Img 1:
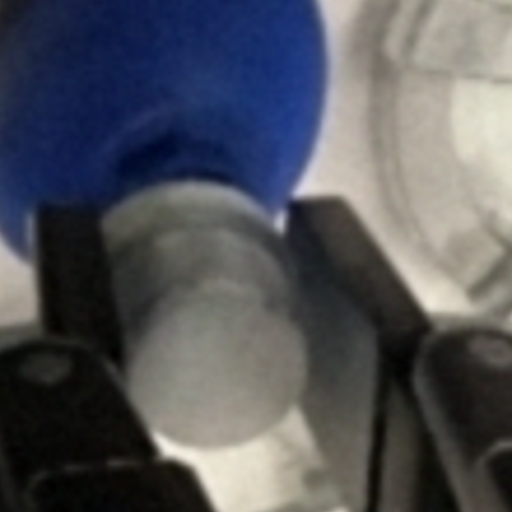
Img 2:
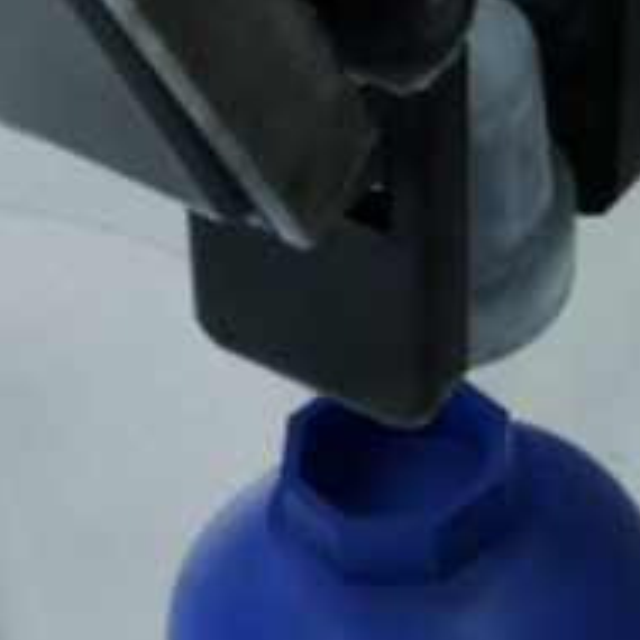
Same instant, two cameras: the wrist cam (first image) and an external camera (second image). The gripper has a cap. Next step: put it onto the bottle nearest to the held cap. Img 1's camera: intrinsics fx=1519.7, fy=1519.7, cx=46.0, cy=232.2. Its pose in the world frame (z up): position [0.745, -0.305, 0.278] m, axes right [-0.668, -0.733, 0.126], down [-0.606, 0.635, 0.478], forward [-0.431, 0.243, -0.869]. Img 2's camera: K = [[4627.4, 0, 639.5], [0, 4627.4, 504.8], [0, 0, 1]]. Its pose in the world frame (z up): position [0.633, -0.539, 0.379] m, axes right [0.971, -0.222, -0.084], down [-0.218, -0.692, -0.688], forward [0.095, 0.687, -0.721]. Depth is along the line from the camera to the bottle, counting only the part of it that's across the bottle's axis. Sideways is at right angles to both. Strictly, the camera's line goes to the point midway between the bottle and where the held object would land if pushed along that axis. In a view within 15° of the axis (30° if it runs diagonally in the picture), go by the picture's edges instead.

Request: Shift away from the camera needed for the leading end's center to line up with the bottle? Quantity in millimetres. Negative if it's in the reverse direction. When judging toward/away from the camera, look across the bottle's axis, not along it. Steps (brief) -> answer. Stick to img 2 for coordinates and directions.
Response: Img 2: leading end at (420, 272), bottle at (393, 445)
Img 1: leading end at (182, 276), bottle at (184, 223)
Let g be the gap along the axis, d the offset away from img 2's camera, and s the offset to the right in img 2
s ≈ 4.4 mm
In img 2 it looks 13.2 mm out along the axis: 0.71 g + 0.71 d - 0.01 s = 13.2
In img 1 it looks -2.7 mm across the axis (right is positive): -0.96 d - 0.26 s = -2.7
Solving: g = 17.0 mm, d = 1.6 mm
=> -1.6
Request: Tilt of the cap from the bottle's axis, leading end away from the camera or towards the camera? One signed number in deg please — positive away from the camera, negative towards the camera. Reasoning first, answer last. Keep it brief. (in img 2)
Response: If it were straight, the cap would be seen about 47° from end-on
It's seen about 46° from end-on
Its back end leans 47 - 46 = 1° towards the camera, so its leading end points away from the camera
=> 1
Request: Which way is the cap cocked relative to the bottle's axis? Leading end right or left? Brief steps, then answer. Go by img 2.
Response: Leading end at (420, 272)
10 mm back along its center line: (418, 179)
If it were straight, that would be at (405, 179)
The difference has a component of 13.1 px right
At about 12.88 px/mm, that's 13.1 / 12.88 = 1.0 mm
Its back end leans asin(1.0 / 10) = 6° that way, so its leading end points left
=> left
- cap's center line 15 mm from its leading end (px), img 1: (204, 335)
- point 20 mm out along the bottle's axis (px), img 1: (220, 305)
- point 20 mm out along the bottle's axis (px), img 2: (362, 268)
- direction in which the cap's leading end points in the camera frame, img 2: [-0.02, 0.69, 0.73]
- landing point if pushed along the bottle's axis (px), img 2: (444, 423)
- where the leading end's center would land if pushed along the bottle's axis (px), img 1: (155, 208)
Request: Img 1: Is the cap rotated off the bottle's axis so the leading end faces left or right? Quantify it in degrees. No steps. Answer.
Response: 1° right
